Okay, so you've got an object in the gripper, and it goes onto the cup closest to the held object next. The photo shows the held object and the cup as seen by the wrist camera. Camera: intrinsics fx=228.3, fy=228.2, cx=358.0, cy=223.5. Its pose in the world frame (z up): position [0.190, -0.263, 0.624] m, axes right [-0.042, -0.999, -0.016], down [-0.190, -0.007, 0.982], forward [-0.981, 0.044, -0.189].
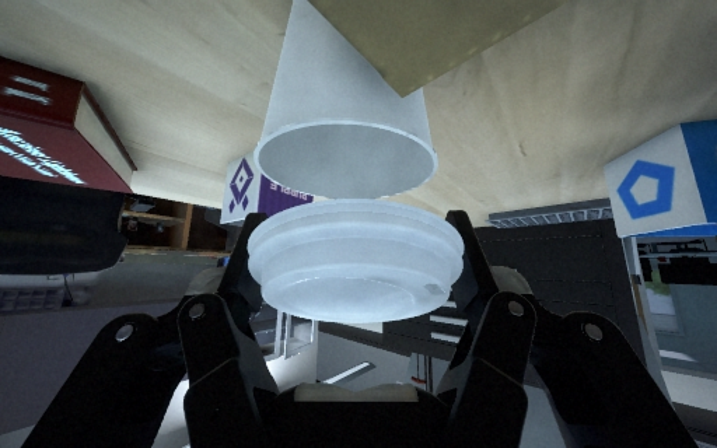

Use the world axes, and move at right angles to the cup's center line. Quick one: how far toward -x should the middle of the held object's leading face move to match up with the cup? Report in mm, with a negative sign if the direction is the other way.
-0.1
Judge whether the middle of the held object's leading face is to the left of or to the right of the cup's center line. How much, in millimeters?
Right, 4.5 mm
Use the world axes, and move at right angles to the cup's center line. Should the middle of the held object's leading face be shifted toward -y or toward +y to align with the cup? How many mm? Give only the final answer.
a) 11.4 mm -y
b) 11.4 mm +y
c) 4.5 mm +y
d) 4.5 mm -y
c
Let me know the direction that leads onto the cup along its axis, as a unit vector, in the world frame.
[0.00, 0.00, -1.00]
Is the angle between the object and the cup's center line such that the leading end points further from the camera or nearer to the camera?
Further
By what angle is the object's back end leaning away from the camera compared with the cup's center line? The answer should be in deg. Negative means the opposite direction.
-24
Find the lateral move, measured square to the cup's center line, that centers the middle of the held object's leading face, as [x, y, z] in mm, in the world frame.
[0.1, 4.5, 0.0]
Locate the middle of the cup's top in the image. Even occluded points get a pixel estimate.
(347, 174)
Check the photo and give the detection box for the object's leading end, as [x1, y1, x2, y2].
[248, 198, 463, 296]
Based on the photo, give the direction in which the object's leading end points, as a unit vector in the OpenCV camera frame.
[0.00, -0.82, 0.57]
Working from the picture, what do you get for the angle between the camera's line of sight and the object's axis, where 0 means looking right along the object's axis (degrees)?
65°
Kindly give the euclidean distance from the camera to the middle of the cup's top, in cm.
10.4 cm
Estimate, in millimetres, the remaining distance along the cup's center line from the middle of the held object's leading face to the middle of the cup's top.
39.6 mm
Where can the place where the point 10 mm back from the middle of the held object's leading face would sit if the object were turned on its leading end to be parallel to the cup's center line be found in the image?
(355, 290)
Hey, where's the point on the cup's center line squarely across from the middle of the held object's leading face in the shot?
(345, 265)
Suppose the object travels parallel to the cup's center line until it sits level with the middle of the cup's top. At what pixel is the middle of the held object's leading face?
(357, 174)
